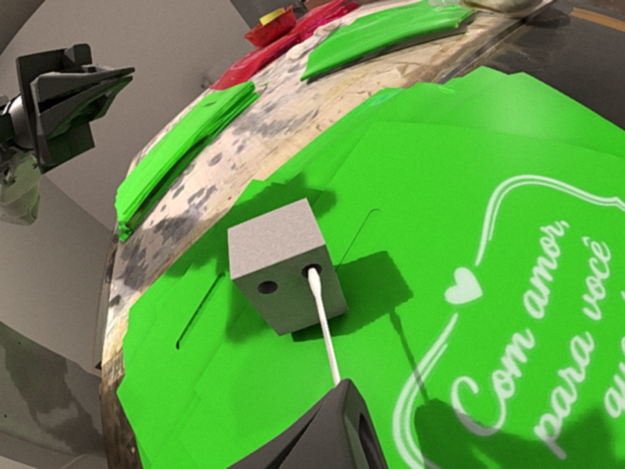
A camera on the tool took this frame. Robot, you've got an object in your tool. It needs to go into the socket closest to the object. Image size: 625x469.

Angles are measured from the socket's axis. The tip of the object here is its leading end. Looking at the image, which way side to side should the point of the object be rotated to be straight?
Left

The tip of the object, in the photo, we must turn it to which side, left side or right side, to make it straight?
left

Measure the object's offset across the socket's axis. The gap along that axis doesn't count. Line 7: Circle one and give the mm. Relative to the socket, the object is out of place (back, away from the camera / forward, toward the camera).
Forward, toward the camera, 3.9 mm

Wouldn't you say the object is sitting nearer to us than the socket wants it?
Yes

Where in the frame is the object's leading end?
[311, 268]

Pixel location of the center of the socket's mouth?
[311, 271]

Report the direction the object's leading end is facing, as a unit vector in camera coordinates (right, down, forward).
[-0.17, -0.69, 0.71]

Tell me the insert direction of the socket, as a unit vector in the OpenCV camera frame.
[-0.25, -0.65, 0.72]

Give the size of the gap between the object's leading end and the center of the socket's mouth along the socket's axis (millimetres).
1.7 mm

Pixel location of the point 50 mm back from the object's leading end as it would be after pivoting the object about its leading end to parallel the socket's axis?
[346, 367]

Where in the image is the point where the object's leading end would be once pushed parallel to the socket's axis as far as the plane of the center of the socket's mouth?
[310, 265]
